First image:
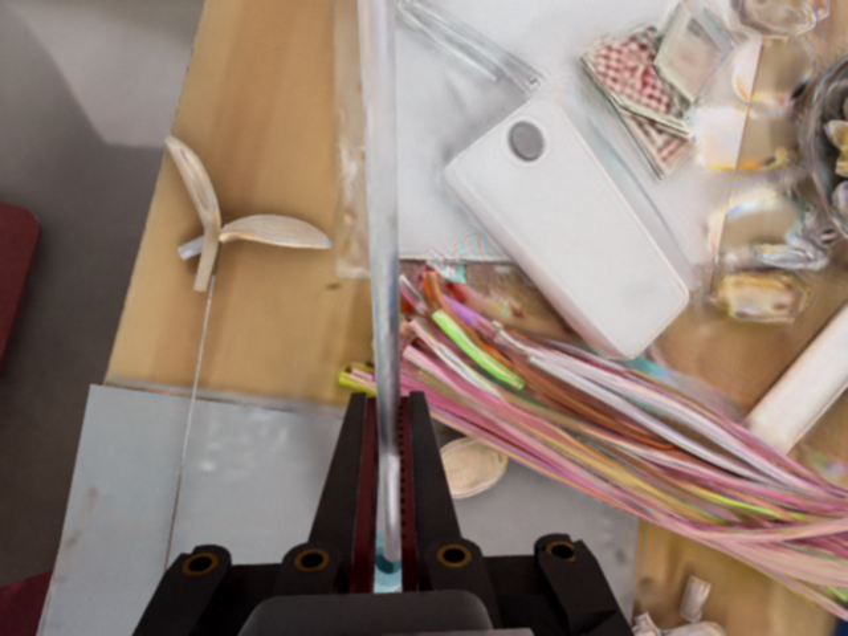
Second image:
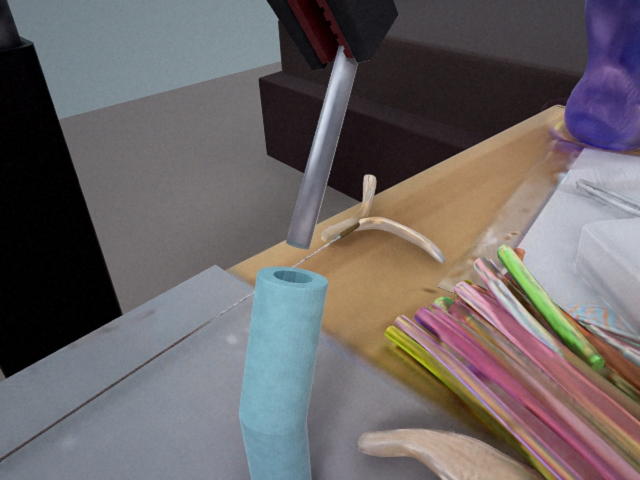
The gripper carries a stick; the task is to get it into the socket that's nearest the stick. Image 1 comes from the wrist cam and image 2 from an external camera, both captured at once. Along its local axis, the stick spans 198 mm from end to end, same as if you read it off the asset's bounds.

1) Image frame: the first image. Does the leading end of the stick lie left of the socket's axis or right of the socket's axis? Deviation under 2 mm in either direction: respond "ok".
ok
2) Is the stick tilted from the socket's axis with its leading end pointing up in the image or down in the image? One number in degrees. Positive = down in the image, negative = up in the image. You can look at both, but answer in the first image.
21
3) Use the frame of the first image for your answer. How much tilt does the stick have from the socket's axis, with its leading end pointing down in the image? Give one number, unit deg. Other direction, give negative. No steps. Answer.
21
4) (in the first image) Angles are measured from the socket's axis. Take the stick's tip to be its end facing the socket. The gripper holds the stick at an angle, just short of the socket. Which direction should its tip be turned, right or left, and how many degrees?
Left, 10 degrees
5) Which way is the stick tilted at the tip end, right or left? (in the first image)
Right
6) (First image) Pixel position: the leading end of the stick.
(393, 553)
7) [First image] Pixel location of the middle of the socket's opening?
(389, 557)
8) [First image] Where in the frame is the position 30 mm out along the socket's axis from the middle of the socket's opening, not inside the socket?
(402, 540)
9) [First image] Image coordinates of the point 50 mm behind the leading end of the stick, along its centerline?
(390, 464)
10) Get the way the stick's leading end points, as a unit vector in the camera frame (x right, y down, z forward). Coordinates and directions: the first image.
[-0.01, 0.78, 0.63]
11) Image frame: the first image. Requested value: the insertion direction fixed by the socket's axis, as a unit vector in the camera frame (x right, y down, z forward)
[-0.20, 0.49, 0.85]
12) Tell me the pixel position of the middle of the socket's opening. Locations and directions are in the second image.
(293, 276)
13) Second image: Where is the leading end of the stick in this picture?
(297, 245)
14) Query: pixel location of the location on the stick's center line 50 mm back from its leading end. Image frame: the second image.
(340, 86)
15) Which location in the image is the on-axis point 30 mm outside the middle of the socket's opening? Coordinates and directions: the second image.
(308, 171)
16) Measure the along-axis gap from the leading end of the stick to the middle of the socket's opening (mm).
9.1 mm
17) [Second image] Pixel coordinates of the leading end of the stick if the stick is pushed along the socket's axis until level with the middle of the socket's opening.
(293, 276)
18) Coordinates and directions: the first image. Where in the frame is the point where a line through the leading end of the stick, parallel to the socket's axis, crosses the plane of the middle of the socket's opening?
(389, 558)
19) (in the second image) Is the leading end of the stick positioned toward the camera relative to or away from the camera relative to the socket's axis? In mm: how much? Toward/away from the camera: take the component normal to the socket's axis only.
Toward, 0.3 mm
